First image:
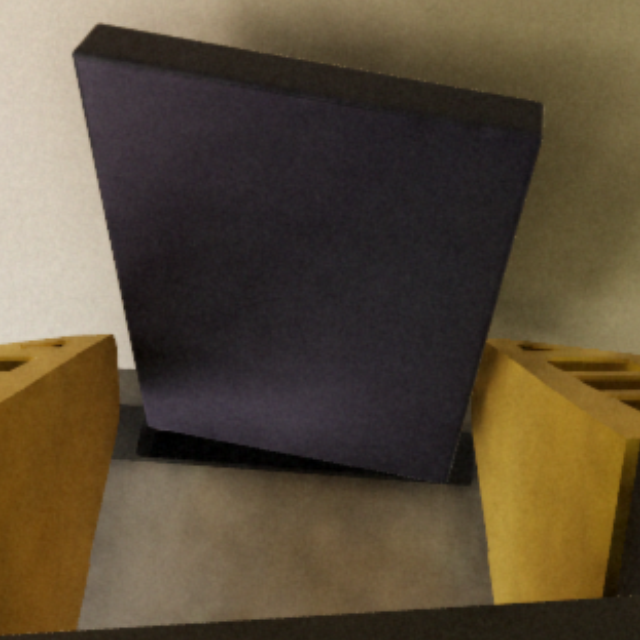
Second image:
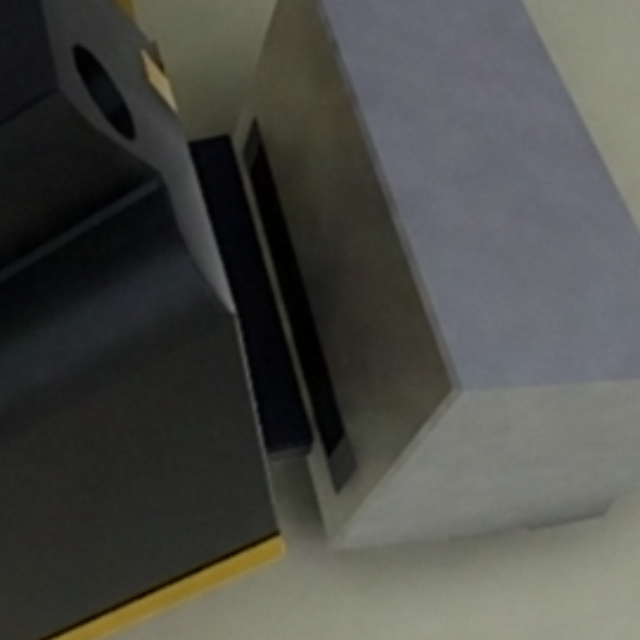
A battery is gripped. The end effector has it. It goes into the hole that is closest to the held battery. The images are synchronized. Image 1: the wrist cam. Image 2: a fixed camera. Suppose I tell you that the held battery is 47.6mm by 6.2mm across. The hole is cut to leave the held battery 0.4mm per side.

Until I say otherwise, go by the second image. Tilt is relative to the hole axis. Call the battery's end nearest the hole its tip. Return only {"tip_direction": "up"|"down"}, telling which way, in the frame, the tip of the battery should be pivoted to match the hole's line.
{"tip_direction": "down"}
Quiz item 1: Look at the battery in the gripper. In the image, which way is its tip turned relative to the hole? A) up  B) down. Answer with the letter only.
A
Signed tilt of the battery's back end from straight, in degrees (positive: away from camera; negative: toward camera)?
+12°
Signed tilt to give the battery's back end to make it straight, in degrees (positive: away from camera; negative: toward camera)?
-12°
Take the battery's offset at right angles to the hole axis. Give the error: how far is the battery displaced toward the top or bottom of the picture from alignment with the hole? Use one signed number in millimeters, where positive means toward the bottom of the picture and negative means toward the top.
-0.6 mm
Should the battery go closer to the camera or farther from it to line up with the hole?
Closer
